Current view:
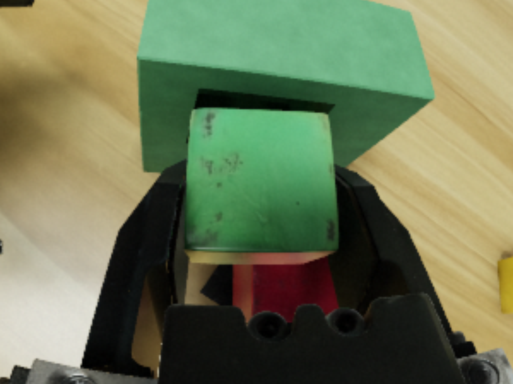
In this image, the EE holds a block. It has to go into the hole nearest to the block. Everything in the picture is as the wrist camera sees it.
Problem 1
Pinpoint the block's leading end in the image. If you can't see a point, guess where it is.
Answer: [254, 136]
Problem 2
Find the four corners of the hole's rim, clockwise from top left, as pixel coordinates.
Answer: [198, 87], [337, 104], [292, 153], [185, 144]
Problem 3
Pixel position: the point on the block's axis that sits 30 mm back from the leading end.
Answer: [254, 228]
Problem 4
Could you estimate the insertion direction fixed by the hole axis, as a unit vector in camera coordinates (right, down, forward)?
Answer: [0.00, -0.90, 0.44]
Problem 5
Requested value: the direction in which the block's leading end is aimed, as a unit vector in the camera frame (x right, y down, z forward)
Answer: [0.00, -0.90, 0.44]
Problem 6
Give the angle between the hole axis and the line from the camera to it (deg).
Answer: 64.6 deg
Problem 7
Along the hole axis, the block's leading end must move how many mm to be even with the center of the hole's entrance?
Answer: 7.7 mm
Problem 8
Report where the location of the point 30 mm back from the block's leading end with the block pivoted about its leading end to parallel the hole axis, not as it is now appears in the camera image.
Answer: [254, 228]
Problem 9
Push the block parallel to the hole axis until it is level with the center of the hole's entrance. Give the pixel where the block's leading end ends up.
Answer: [253, 115]
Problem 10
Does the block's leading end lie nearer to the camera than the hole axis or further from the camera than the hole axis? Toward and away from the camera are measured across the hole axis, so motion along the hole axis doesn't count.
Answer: nearer
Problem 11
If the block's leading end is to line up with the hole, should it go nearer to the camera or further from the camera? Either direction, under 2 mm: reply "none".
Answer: further
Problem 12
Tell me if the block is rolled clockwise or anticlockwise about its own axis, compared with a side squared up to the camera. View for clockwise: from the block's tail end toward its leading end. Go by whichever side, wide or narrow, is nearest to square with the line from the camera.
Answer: clockwise
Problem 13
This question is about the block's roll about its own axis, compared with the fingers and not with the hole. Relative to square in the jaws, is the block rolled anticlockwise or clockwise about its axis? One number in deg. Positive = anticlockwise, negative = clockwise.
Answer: -1.5
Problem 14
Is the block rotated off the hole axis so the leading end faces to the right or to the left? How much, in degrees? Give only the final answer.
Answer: left, 0.1 deg
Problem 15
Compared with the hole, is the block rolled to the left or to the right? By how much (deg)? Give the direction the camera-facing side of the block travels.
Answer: left, 7.6 deg
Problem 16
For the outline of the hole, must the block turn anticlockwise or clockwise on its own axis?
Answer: clockwise
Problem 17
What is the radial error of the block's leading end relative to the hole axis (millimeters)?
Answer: 8.3 mm
